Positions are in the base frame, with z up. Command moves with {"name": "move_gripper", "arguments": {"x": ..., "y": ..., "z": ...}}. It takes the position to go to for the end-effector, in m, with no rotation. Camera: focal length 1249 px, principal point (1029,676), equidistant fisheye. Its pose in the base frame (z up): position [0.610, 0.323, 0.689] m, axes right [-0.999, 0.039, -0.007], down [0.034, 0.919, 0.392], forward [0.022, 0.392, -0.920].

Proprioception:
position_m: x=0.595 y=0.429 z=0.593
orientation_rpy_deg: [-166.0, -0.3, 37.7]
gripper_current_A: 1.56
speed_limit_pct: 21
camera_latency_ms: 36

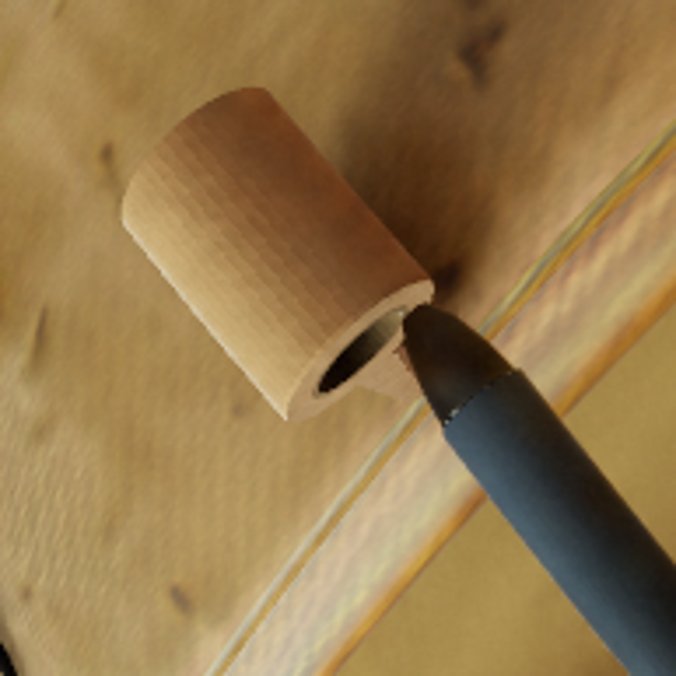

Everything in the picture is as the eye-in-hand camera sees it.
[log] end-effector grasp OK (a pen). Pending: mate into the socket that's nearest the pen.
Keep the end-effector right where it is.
{"name": "move_gripper", "arguments": {"x": 0.595, "y": 0.429, "z": 0.593}}
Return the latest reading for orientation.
[-166.0, -0.3, 37.7]
